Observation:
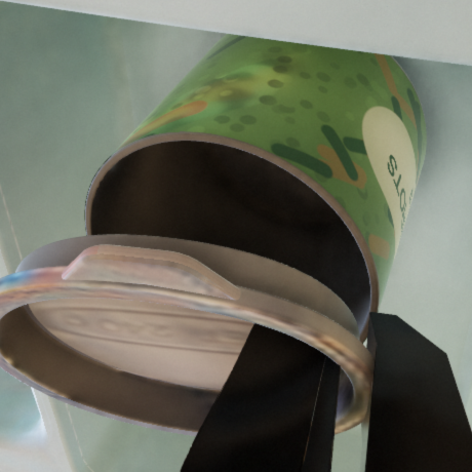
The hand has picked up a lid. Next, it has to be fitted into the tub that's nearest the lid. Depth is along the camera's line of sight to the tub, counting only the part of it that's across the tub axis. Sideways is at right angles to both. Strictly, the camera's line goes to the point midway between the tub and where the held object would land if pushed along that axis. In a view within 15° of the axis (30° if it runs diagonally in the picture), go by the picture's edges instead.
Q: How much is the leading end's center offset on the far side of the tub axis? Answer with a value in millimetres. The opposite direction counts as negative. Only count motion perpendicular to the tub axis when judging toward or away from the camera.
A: -9.1

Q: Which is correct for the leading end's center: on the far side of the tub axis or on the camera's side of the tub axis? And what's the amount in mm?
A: 9.1 mm to the camera's side

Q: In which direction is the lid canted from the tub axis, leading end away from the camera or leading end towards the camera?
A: Towards

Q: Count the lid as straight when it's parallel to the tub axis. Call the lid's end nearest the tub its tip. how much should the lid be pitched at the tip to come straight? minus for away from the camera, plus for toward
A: -12°

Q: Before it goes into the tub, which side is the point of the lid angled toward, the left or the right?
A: It's angled toward the left.

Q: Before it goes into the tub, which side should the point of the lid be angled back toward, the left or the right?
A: It should be angled back toward the right.
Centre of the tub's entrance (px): (223, 270)
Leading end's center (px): (186, 321)
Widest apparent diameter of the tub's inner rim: 300 px
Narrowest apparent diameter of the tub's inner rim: 204 px
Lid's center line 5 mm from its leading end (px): (179, 349)
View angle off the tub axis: 48 degrees
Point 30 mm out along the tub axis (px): (156, 385)
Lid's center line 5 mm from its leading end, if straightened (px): (173, 343)
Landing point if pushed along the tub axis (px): (234, 239)
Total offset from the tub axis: 9.2 mm
